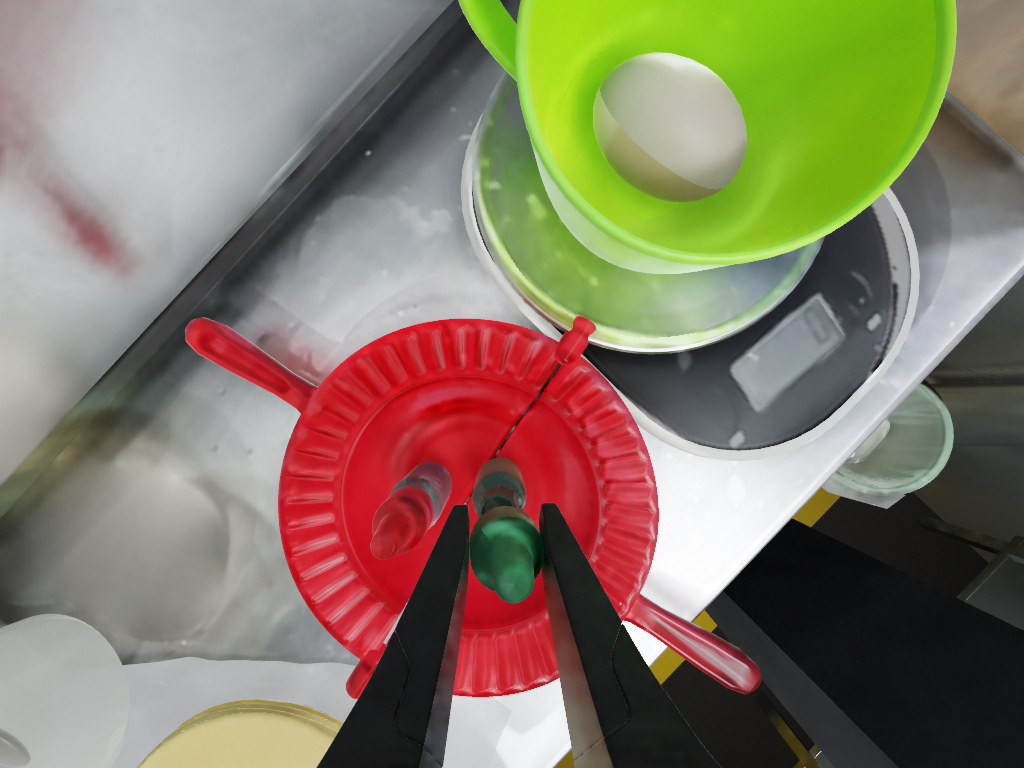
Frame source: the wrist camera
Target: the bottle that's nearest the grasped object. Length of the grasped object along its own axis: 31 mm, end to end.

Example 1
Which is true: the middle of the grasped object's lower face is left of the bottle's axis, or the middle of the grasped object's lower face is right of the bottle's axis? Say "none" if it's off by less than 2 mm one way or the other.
right
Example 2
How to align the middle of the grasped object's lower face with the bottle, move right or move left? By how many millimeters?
left, 3.3 mm
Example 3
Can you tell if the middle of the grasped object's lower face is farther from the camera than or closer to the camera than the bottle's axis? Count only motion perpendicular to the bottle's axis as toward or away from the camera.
closer
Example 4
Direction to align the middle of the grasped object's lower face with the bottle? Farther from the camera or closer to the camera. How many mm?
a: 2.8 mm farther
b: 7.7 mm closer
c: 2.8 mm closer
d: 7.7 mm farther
a
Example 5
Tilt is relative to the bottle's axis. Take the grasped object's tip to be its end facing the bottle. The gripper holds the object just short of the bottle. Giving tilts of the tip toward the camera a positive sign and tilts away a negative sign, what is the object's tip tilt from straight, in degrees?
-5°
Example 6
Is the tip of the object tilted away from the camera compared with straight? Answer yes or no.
yes
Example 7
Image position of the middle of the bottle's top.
(497, 513)
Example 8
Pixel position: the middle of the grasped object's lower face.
(504, 539)
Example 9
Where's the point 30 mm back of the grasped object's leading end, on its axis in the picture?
(507, 581)
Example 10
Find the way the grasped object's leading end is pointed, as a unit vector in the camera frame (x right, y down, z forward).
[-0.05, 0.09, 0.99]
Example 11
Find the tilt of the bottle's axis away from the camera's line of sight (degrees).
18°
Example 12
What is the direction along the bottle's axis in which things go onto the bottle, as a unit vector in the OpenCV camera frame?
[0.02, 0.01, 1.00]
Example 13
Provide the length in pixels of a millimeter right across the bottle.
2.7
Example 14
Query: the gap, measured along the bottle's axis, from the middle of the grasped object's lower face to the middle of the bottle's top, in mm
31.2 mm
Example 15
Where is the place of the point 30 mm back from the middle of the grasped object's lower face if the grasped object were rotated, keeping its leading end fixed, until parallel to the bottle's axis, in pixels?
(498, 592)
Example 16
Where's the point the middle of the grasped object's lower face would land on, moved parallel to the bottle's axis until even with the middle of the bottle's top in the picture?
(507, 507)
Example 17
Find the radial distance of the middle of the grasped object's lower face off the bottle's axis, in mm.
4.3 mm
